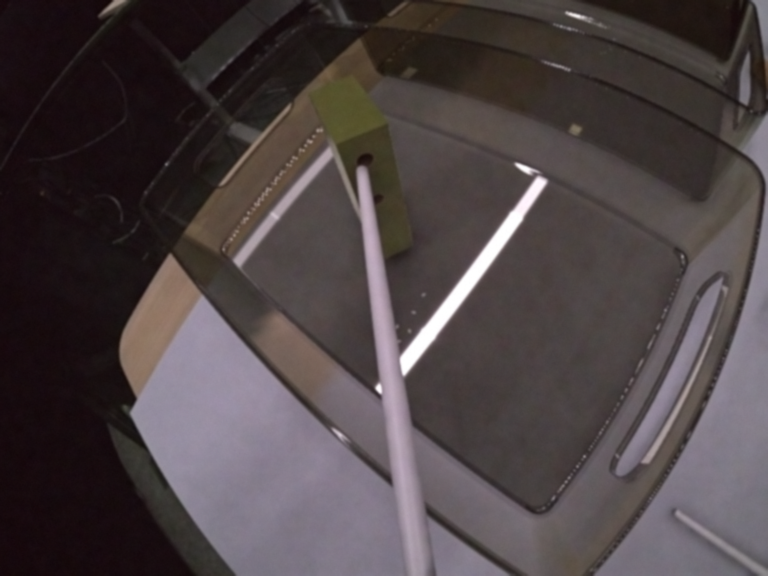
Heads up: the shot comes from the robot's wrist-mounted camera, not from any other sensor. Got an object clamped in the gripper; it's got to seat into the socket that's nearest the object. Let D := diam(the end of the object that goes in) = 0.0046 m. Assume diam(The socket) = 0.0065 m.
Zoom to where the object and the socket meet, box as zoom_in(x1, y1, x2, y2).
zoom_in(310, 120, 410, 220)
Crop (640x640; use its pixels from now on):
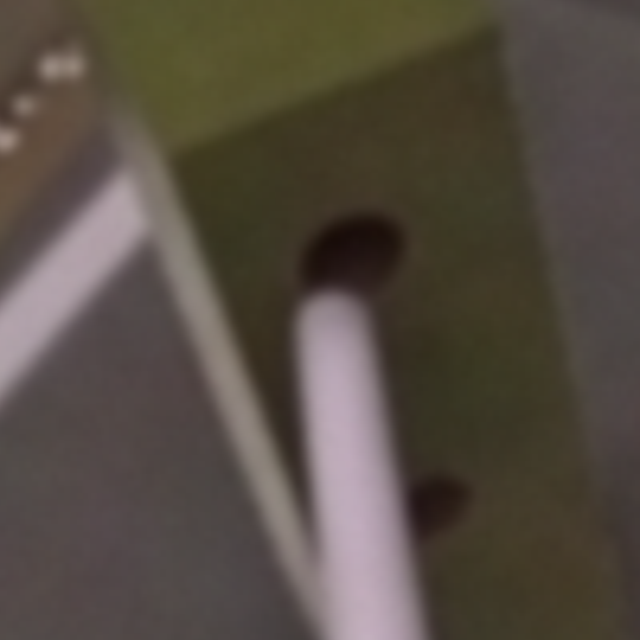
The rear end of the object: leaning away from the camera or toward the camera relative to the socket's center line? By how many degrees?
toward, 10 degrees
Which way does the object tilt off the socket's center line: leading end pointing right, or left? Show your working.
Leading end at (331, 313)
20 mm back along its center line: (364, 550)
If it were straight, that would be at (464, 556)
The difference has a component of 83.6 px left
At about 19.54 px/mm, that's 83.6 / 19.54 = 4.3 mm
Its rear end leans asin(4.3 / 20) = 12° that way, so its leading end points right
=> right
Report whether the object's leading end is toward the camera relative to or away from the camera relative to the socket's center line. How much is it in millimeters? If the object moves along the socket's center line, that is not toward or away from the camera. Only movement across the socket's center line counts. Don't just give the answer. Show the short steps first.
Leading end at (331, 313), socket at (352, 258)
Gap along the axis ≈ 1.5 mm
Pushed straight in, it lands at (322, 297)
Its miss has a component of 19.6 px away from the camera
Scale that way ≈ 12.22 px/mm
Offset = 19.6 / 12.22 = 1.6 mm
=> away, 1.6 mm
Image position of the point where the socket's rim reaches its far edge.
(371, 293)
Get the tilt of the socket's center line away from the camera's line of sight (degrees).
45 degrees
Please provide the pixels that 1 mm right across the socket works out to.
17.7
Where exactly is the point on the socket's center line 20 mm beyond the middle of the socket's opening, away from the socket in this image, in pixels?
(488, 495)
